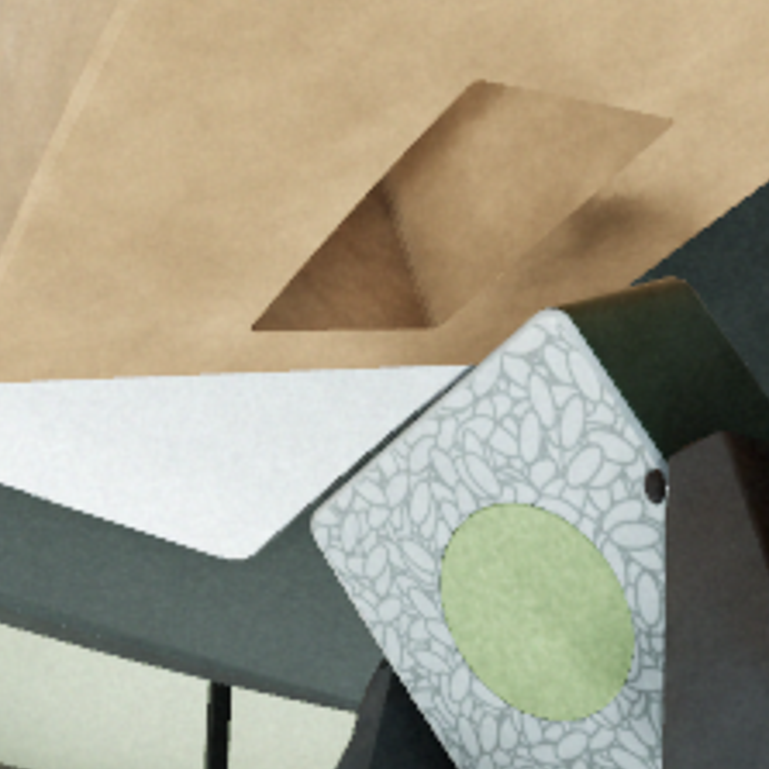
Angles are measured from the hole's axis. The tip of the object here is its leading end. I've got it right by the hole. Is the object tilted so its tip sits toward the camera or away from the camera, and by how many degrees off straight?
Tip toward the camera, 7°
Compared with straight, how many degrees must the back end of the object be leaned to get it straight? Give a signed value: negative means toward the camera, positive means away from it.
-7°
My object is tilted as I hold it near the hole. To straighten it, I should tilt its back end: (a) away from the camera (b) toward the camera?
b
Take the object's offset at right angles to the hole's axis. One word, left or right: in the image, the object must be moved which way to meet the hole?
right
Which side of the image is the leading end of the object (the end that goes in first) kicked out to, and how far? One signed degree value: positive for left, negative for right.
13°
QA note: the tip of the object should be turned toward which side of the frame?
Right
